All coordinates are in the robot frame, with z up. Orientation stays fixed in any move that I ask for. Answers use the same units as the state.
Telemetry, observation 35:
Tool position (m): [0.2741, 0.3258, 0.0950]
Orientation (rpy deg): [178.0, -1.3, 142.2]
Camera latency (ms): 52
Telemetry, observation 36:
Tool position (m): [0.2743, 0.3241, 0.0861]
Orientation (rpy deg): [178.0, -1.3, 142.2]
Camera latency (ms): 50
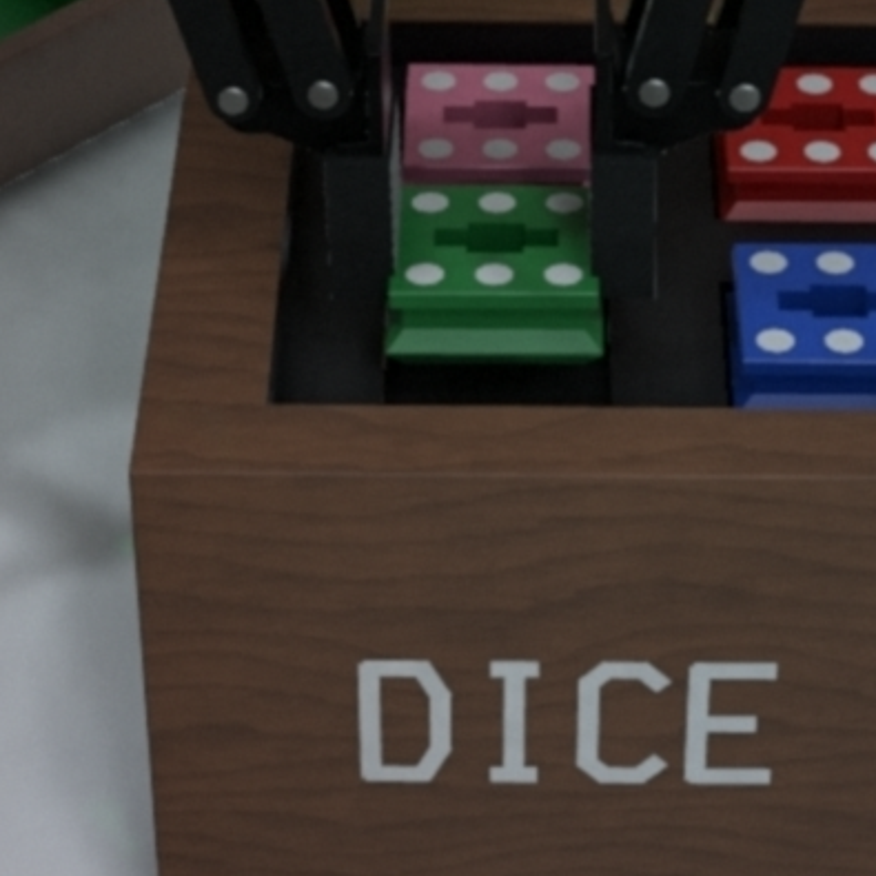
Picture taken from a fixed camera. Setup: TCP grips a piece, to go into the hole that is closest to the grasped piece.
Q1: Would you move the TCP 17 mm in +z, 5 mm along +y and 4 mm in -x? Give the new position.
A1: [0.2703, 0.3291, 0.1031]
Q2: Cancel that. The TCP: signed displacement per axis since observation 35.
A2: [0.0002, -0.0017, -0.0089]
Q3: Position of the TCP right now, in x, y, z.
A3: [0.2743, 0.3241, 0.0861]
